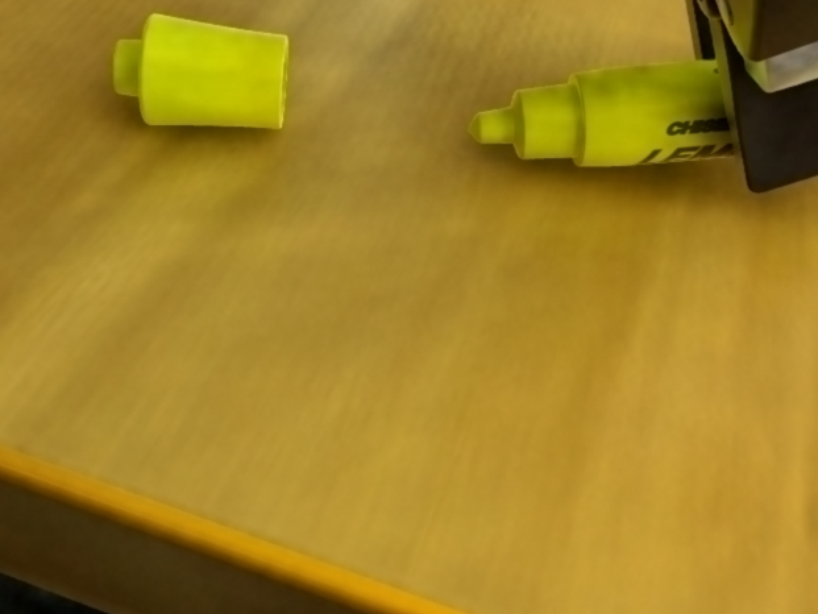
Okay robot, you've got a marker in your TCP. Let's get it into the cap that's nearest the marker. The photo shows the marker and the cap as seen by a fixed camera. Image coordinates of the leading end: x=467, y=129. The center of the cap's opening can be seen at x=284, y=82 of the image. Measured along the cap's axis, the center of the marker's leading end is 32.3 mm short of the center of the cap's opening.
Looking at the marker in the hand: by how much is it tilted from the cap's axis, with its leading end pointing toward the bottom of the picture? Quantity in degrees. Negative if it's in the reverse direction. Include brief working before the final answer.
Leading end at x=467, y=129
30 mm back along its center line: x=635, y=115
If it were straight, that would be at x=633, y=144
The difference has a component of 29.4 px toward the top of the picture
At about 5.71 px/mm, that's 29.4 / 5.71 = 5.1 mm
Its back end leans asin(5.1 / 30) = 10° that way, so its leading end points toward the bottom of the picture
Answer: 10
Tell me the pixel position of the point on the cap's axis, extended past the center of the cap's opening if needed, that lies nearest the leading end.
x=468, y=100
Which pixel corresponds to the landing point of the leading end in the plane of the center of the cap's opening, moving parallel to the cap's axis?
x=281, y=111
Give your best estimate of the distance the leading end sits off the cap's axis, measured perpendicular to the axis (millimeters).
5.4
